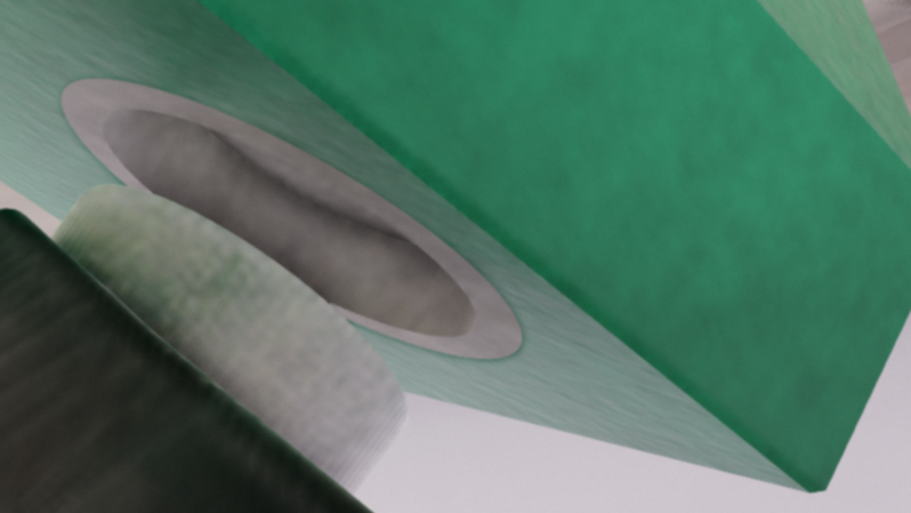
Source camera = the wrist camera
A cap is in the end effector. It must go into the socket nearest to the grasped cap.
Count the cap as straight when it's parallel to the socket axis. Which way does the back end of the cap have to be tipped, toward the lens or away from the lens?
Away from the lens
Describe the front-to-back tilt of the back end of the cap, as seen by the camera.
Leaning toward the camera
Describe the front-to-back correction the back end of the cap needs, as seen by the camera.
Leaning away from the camera
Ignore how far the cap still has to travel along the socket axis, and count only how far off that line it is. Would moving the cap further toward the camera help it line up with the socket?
No
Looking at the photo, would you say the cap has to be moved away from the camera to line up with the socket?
Yes
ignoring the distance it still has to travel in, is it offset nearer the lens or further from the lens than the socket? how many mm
nearer the lens, 0.6 mm
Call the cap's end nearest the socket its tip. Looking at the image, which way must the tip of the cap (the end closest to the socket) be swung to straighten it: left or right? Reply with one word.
left
